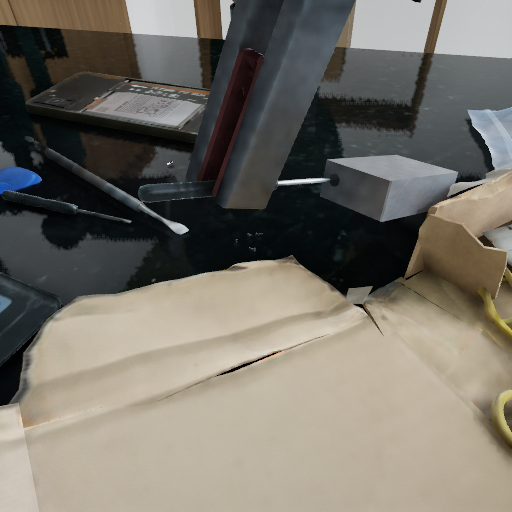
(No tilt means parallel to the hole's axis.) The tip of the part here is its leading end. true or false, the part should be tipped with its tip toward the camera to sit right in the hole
true
